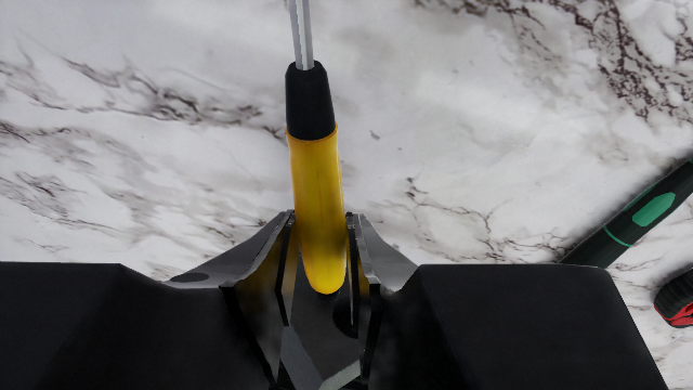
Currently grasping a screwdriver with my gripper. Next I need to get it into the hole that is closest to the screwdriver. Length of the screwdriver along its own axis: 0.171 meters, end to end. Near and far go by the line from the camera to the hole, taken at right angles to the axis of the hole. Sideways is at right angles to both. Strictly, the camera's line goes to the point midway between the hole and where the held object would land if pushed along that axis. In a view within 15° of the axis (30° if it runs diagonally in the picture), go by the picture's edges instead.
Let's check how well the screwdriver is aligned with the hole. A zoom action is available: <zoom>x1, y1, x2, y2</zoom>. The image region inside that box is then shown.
<zoom>240, 170, 430, 360</zoom>
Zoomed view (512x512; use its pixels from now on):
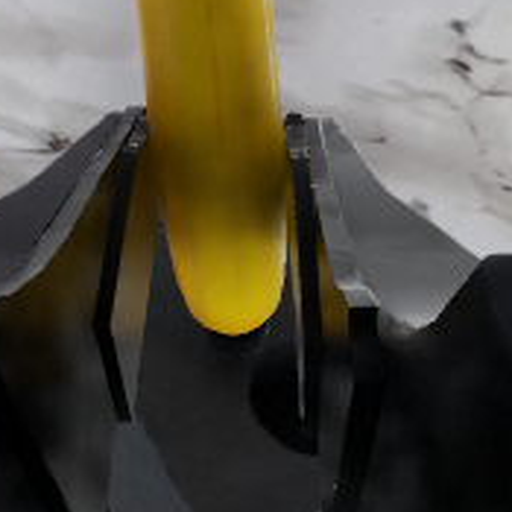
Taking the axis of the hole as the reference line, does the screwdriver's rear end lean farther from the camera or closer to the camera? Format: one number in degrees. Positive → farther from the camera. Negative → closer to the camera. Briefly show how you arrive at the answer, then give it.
Leading end at (238, 337)
50 mm back along its center line: (221, 173)
If it were straight, that would be at (311, 169)
The difference has a component of 35.9 px closer to the camera
At about 4.7 px/mm, that's 35.9 / 4.7 = 7.6 mm
Its rear end leans asin(7.6 / 50) = 9° that way, so its leading end points farther from the camera
=> -9
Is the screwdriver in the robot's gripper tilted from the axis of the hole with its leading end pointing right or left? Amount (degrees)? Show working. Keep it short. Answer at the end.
Leading end at (238, 337)
50 mm back along its center line: (221, 173)
If it were straight, that would be at (311, 169)
The difference has a component of 76.1 px left
At about 6.35 px/mm, that's 76.1 / 6.35 = 12.0 mm
Its rear end leans asin(12.0 / 50) = 14° that way, so its leading end points right
=> 14° right
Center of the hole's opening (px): (308, 394)
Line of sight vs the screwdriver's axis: 29°
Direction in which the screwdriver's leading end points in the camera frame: [0.02, 0.71, 0.70]
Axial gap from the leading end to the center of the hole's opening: 3.2 mm
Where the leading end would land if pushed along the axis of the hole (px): (234, 345)
